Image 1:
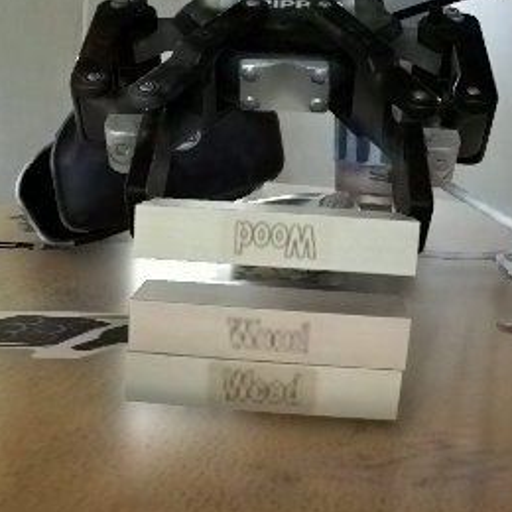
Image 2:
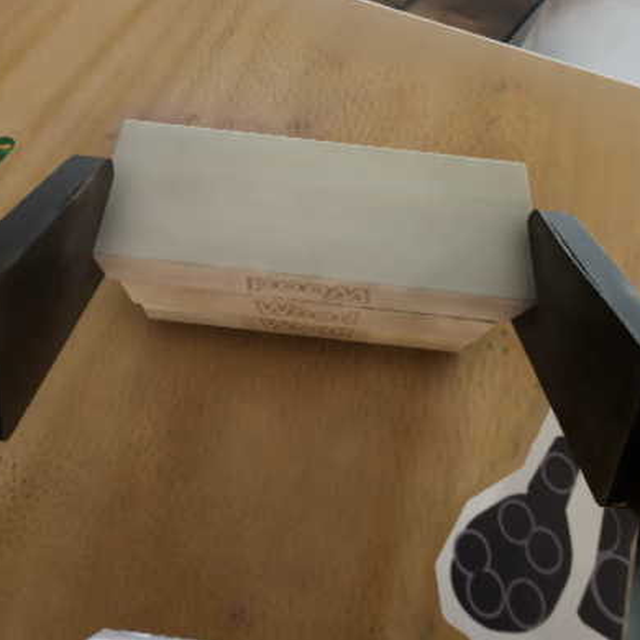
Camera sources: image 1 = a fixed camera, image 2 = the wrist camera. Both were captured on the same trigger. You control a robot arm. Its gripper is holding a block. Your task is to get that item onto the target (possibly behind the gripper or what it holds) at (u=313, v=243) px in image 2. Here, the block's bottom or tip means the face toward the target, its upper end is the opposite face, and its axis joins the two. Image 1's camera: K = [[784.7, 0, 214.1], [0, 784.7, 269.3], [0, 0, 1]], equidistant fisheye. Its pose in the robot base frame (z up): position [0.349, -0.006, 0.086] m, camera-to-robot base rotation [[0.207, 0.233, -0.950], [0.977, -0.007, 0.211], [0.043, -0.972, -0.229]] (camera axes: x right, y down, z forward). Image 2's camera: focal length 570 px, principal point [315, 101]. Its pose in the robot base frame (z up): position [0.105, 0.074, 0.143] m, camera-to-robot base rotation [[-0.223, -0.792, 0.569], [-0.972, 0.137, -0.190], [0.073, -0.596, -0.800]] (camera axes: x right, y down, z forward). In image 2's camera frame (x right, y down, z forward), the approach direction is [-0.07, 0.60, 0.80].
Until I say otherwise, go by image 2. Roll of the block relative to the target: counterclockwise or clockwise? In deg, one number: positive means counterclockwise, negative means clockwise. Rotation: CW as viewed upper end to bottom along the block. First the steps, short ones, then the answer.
Across its bottom, its midline runs from [121, 212] to [506, 255]
Matched to the target, that would run from [121, 211] to [506, 256]
So it's rolled about 0°
Answer: 0

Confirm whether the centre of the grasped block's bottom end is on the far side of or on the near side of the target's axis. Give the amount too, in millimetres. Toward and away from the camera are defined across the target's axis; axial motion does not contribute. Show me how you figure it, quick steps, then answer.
Image 2: bottom at [314, 234], target at [313, 243]
Image 1: bottom at [275, 260], target at [271, 297]
Let g be the gap along the axis, d the offset away from image 2's camera, and s the offset to the right in image 2
s ≈ -0.2 mm
In image 2 it looks 1.8 mm out along the axis: 0.39 g + 0.92 d = 1.8
In image 1 it looks 10.3 mm out along the axis: 0.97 g - 0.26 d + 0.02 s = 10.3
Solving: g = 10.0 mm, d = -2.3 mm
Answer: near side, 2.3 mm

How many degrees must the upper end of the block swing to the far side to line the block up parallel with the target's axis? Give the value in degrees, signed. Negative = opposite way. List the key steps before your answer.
Bottom at [314, 234]
10 mm back along its center line: [318, 214]
If it were straight, that would be at [318, 211]
The difference has a component of 3.3 px to the near side
At about 5.13 px/mm, that's 3.3 / 5.13 = 0.6 mm
Its upper end leans asin(0.6 / 10) = 3° that way, so its bottom points to the far side
Answer: 3

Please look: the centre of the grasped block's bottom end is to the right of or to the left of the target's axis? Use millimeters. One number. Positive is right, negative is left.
-0.2
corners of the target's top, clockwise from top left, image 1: [145, 277], [401, 294], [413, 319], [127, 299]
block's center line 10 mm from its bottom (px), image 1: [277, 224]
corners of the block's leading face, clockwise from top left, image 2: [138, 154], [500, 194], [512, 323], [102, 278]
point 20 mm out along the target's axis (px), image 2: [321, 199]
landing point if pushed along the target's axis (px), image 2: [310, 253]
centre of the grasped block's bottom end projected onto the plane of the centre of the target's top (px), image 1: [273, 295]

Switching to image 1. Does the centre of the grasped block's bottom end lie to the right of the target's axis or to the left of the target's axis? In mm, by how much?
right, 0.4 mm
